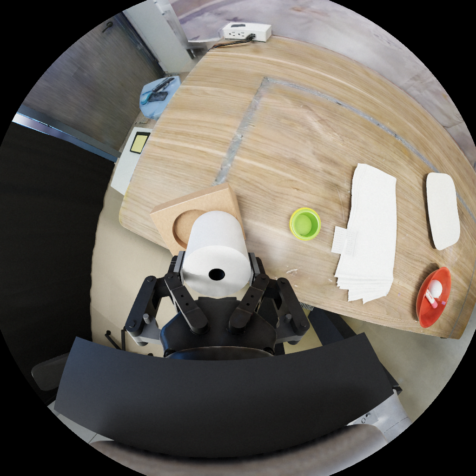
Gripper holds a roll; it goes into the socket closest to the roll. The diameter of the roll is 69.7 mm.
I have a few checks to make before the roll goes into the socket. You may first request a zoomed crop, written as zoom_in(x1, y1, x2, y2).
zoom_in(150, 160, 300, 310)
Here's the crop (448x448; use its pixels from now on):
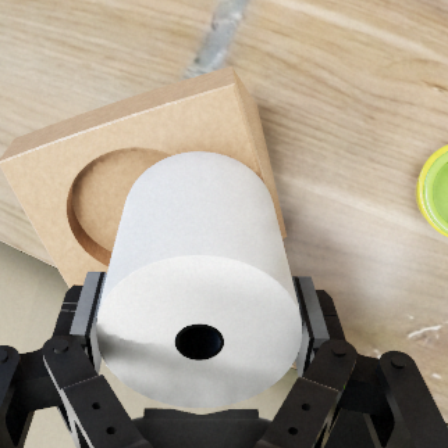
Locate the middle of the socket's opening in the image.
(139, 215)
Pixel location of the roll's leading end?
(199, 221)
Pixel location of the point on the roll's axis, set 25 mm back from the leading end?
(199, 251)
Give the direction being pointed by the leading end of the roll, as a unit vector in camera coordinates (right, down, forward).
[-0.10, -0.52, 0.85]
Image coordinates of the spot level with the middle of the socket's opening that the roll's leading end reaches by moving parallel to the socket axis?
(199, 215)
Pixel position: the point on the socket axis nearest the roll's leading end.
(138, 221)
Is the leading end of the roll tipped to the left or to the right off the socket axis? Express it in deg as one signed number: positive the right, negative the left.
1
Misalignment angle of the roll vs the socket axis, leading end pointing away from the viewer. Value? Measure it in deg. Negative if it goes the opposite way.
3
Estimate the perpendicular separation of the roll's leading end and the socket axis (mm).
27.9
